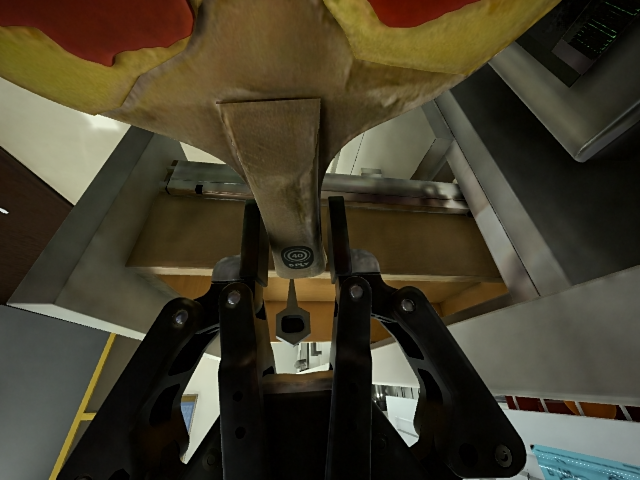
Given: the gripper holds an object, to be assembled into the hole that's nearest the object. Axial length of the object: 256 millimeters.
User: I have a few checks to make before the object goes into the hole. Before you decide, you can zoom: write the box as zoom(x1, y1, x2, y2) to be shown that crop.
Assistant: zoom(140, 80, 460, 400)
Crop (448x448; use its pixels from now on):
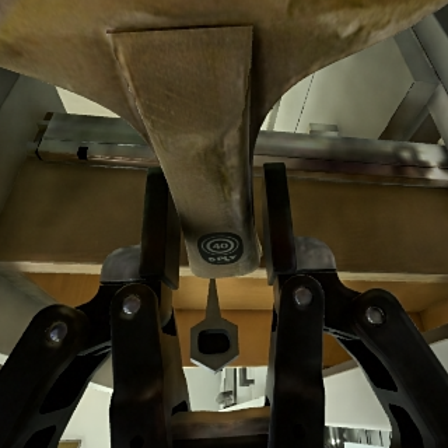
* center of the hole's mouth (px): [214, 341]
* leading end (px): [225, 254]
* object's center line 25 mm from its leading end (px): [222, 227]
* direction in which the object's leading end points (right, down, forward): [-0.01, 0.52, 0.86]
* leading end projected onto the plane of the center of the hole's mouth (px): [218, 342]
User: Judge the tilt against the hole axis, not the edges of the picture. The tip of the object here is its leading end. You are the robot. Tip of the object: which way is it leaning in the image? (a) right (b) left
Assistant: a
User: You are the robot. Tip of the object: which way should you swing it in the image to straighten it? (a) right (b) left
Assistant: b
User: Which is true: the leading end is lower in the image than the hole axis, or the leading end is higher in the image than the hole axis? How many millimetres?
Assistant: lower, 1.6 mm
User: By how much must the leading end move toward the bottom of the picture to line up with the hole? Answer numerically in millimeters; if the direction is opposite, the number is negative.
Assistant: -1.6
